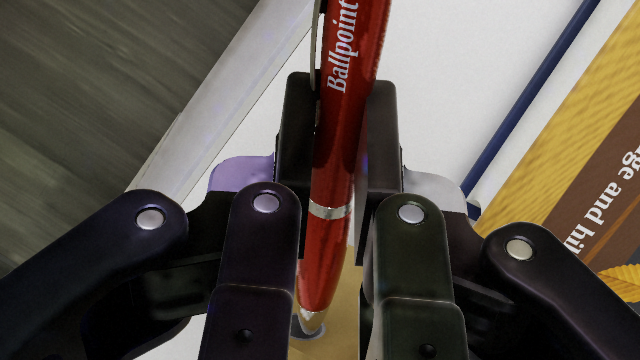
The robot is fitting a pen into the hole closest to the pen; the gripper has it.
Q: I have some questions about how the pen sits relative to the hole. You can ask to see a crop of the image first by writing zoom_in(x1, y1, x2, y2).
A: zoom_in(210, 130, 440, 360)
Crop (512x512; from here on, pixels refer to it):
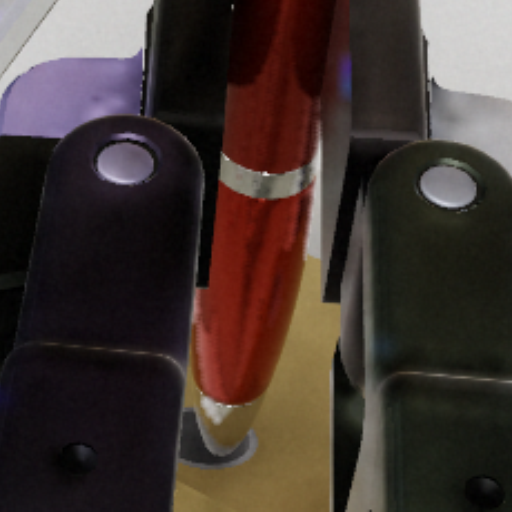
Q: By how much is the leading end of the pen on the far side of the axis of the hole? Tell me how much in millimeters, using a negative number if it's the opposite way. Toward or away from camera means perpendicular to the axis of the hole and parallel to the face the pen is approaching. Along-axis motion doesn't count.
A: -3.4
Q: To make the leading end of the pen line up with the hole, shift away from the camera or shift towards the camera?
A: Away
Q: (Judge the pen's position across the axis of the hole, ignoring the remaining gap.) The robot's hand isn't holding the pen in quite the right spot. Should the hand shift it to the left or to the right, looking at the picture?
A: It should shift it to the left.
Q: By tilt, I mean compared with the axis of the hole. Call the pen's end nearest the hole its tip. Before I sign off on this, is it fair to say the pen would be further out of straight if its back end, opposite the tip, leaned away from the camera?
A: No
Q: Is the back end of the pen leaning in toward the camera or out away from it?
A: toward
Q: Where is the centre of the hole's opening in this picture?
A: (204, 436)
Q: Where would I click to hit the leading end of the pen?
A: (220, 445)
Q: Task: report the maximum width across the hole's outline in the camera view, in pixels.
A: 92 px
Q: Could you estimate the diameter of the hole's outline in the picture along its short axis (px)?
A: 53 px
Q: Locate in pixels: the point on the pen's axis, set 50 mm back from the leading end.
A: (260, 179)
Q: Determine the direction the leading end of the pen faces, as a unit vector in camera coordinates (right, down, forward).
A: [-0.10, 0.73, 0.67]
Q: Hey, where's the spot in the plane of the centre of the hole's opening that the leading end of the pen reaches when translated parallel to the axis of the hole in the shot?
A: (219, 453)
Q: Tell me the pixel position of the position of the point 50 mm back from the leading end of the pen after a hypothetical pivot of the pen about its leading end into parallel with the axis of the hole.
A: (268, 98)
